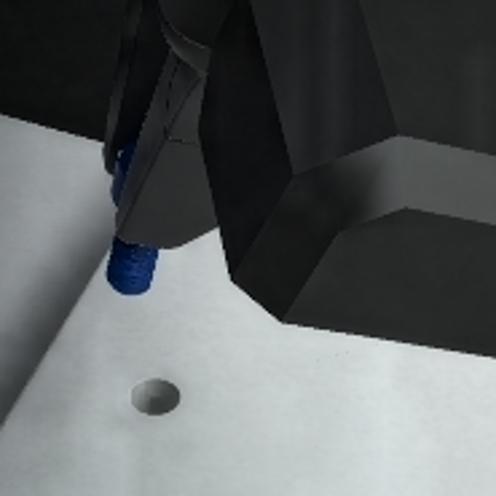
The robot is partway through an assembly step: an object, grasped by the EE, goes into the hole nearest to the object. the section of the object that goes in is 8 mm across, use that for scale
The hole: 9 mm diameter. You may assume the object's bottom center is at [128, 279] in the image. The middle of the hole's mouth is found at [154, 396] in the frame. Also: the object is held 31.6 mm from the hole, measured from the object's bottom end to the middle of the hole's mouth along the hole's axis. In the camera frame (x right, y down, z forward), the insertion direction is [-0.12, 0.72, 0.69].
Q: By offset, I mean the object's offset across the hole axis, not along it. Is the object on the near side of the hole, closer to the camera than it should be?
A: Yes

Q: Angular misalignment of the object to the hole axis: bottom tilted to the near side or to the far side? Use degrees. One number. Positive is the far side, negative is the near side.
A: 3

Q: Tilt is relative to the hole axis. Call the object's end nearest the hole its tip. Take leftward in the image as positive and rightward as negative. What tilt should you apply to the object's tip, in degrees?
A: -9°

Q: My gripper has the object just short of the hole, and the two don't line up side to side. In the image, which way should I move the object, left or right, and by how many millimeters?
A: Right, 5.1 mm

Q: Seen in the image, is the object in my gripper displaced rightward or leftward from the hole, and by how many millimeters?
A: Leftward, 5.1 mm
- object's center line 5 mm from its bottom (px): [132, 259]
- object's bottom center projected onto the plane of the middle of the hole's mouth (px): [126, 404]
